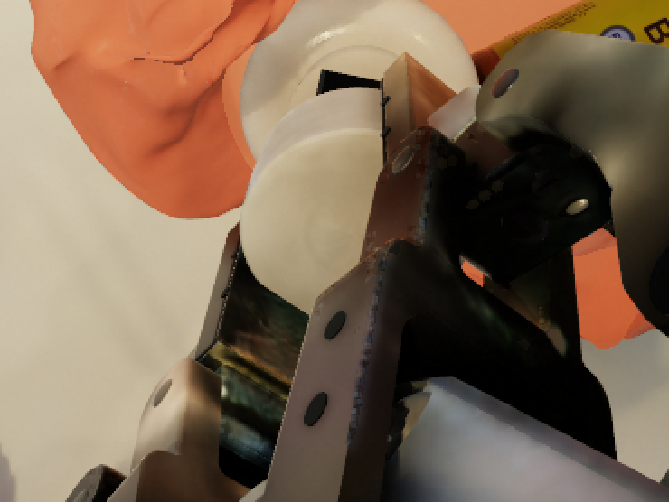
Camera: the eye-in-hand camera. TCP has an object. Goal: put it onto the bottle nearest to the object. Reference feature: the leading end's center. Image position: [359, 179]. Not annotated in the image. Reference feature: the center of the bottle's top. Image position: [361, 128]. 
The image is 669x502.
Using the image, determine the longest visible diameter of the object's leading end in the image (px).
200

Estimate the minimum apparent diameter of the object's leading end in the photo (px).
174

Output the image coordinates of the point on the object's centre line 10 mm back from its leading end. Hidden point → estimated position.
[358, 206]

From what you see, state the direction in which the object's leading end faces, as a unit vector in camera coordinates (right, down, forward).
[-0.09, -0.38, 0.92]

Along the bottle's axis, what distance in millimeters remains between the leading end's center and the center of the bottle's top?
Unclear from nearly end-on: roughly 1 to 18 mm. A look from the side would settle it.

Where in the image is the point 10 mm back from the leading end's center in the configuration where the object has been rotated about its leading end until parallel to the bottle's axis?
[358, 194]

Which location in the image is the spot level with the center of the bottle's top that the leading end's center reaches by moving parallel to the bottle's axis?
[360, 162]

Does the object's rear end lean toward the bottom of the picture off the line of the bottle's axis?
yes

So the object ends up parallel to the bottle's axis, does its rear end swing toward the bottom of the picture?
no

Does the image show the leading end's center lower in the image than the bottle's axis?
yes

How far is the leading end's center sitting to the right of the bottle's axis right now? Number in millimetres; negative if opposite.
-0.5

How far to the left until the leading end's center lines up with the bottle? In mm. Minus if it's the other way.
-0.5
